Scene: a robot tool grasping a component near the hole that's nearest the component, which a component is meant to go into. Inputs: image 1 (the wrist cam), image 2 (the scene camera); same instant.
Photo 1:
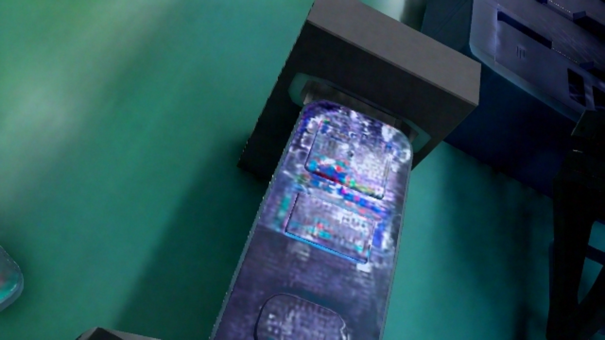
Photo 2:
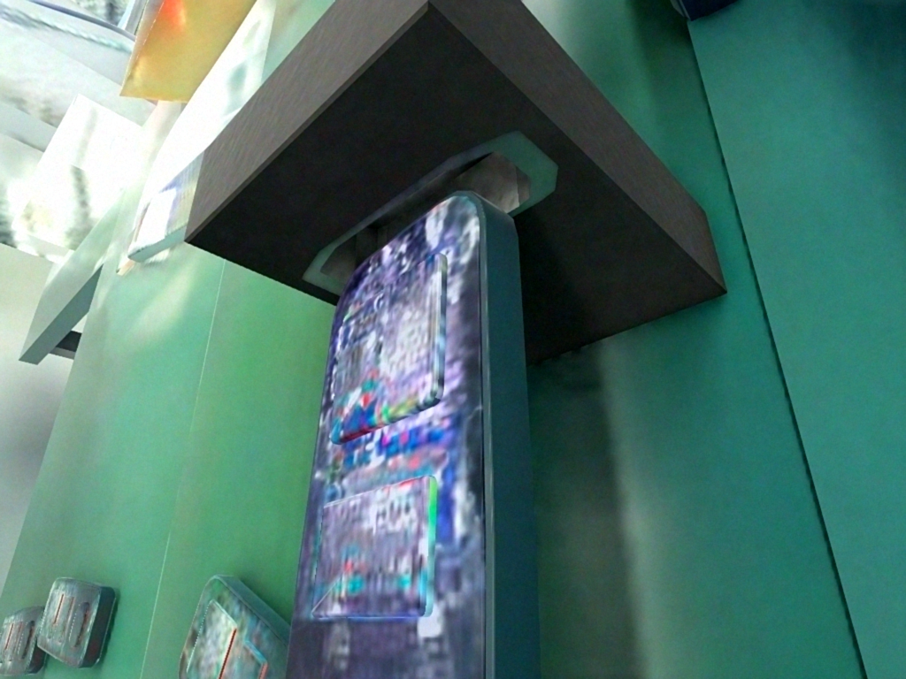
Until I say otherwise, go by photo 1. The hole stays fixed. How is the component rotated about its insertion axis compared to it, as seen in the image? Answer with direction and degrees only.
counterclockwise 6 degrees
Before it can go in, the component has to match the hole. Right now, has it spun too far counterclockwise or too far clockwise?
counterclockwise
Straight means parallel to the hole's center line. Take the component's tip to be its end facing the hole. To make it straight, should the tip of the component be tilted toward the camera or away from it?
The tip should be tilted 2° toward the camera.
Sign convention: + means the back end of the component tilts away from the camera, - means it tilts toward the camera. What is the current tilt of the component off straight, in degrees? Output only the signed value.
-2
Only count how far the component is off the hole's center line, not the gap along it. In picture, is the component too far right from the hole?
Yes
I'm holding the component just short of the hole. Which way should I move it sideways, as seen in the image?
Left.
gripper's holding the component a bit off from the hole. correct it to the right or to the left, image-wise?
to the left
